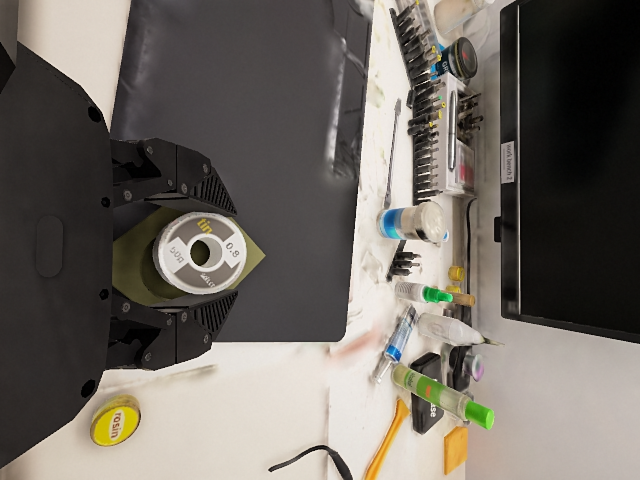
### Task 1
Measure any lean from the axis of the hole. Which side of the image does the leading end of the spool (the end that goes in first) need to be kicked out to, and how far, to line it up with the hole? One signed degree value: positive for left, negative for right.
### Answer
-2°
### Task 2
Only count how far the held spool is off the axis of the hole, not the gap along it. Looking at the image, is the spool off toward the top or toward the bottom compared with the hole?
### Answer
It's off toward the top of the image.
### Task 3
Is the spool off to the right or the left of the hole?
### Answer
It's off to the right.
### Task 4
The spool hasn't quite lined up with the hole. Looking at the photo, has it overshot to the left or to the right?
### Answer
It has overshot to the right.
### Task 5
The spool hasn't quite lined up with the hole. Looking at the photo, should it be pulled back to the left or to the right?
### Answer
It should be pulled back to the left.
